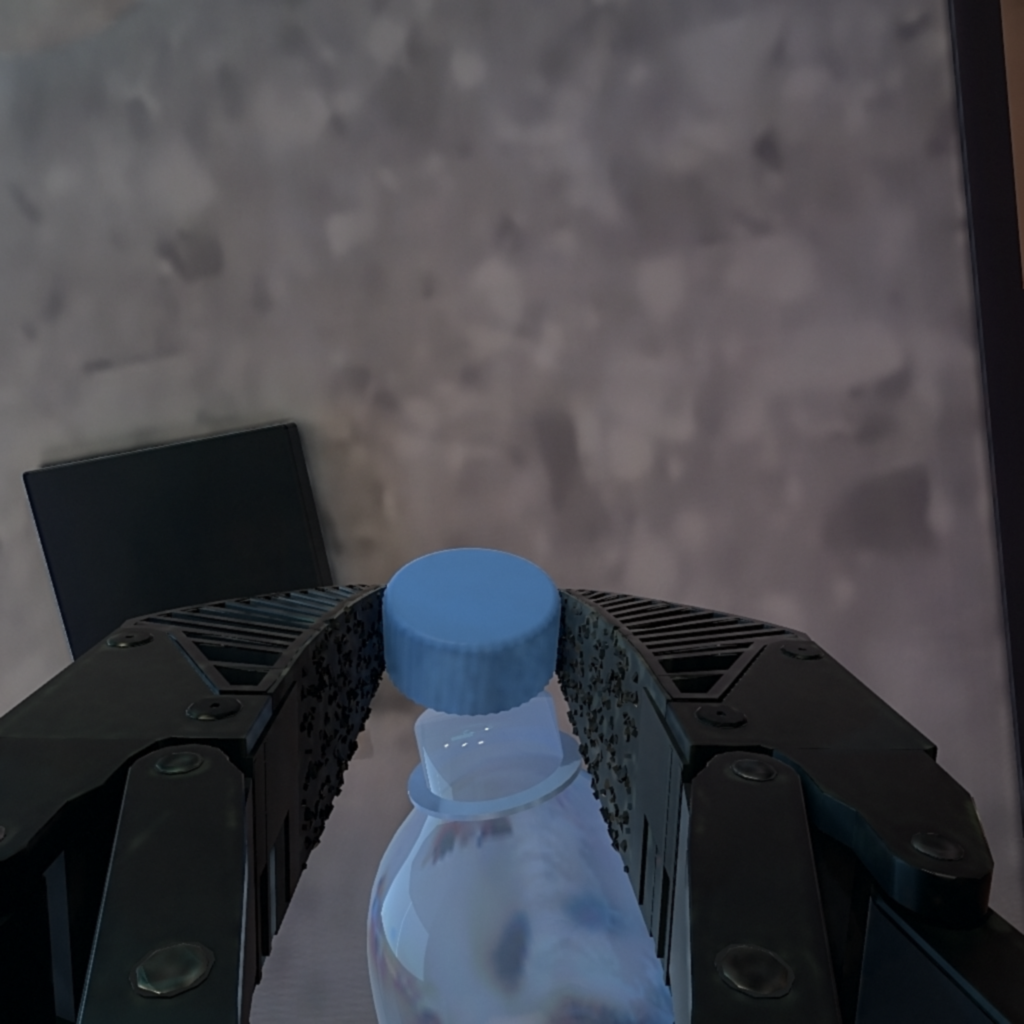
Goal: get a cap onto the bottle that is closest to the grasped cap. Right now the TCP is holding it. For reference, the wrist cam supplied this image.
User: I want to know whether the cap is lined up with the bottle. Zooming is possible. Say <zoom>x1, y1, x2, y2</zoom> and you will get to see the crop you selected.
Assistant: <zoom>330, 470, 650, 790</zoom>
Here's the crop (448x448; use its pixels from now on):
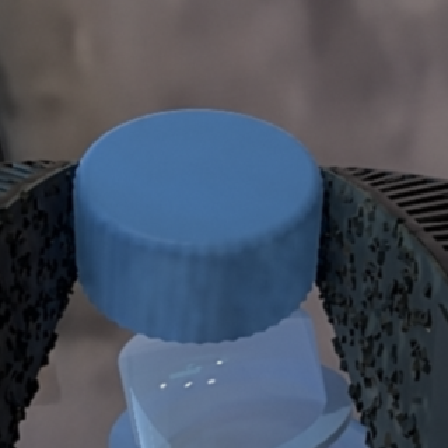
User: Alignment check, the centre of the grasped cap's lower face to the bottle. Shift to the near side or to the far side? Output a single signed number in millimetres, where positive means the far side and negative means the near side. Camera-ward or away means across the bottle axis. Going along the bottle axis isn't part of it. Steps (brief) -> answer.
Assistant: Lower end at (197, 260), bottle at (215, 339)
Gap along the axis ≈ 10.6 mm
Pushed straight on, it lands at (213, 338)
Its miss has a component of 1.7 px to the far side
Scale that way ≈ 3.07 px/mm
Offset = 1.7 / 3.07 = 0.6 mm
=> -0.6
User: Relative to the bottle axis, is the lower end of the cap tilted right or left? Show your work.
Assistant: Lower end at (197, 260)
10 mm back along its center line: (198, 196)
If it were straight, that would be at (182, 185)
The difference has a component of 14.0 px right
At about 8.1 px/mm, that's 14.0 / 8.1 = 1.7 mm
Its rear end leans asin(1.7 / 10) = 10° that way, so its lower end points left
=> left
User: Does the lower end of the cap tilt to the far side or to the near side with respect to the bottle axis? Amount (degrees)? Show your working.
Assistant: If it were straight, the cap would be seen about 71° from end-on
It's seen about 51° from end-on
Its rear end leans 71 - 51 = 20° to the near side, so its lower end points to the far side
=> 20 degrees to the far side
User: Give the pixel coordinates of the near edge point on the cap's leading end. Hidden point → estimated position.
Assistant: (205, 344)
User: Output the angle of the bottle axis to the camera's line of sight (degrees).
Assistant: 67
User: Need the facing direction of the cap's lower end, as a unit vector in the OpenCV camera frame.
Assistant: [-0.04, 0.87, 0.48]
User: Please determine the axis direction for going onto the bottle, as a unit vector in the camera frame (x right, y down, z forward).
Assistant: [0.18, 0.97, 0.17]
